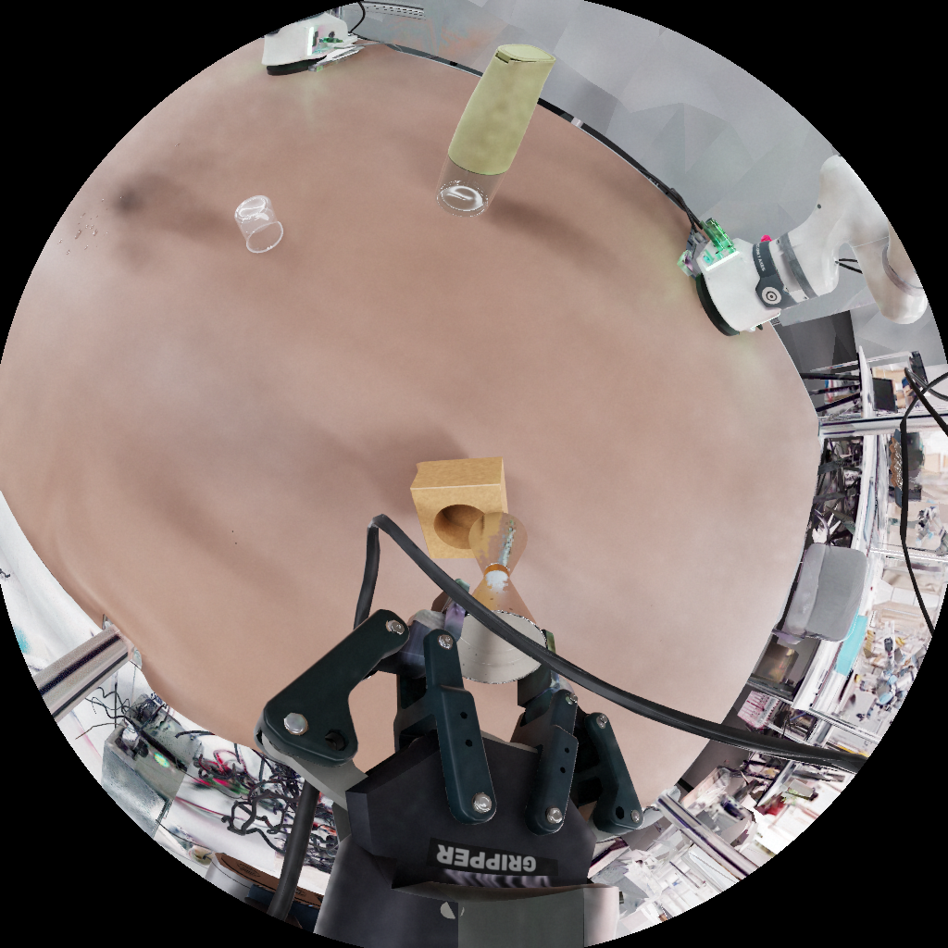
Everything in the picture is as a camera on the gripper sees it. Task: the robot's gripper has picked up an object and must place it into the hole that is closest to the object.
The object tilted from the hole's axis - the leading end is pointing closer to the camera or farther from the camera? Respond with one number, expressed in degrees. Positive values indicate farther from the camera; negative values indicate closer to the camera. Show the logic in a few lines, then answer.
If it were straight, the object would be seen about 43° from end-on
It's seen about 26° from end-on
Its tail end leans 43 - 26 = 17° closer to the camera, so its leading end points farther from the camera
Final answer: 17

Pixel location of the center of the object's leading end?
[498, 538]

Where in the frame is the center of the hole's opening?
[462, 528]

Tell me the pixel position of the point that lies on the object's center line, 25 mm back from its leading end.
[497, 555]

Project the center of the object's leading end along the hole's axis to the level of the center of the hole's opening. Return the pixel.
[498, 532]

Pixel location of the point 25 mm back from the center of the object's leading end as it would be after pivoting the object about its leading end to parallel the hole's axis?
[496, 563]

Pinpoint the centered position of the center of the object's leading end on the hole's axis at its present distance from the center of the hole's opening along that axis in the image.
[461, 534]
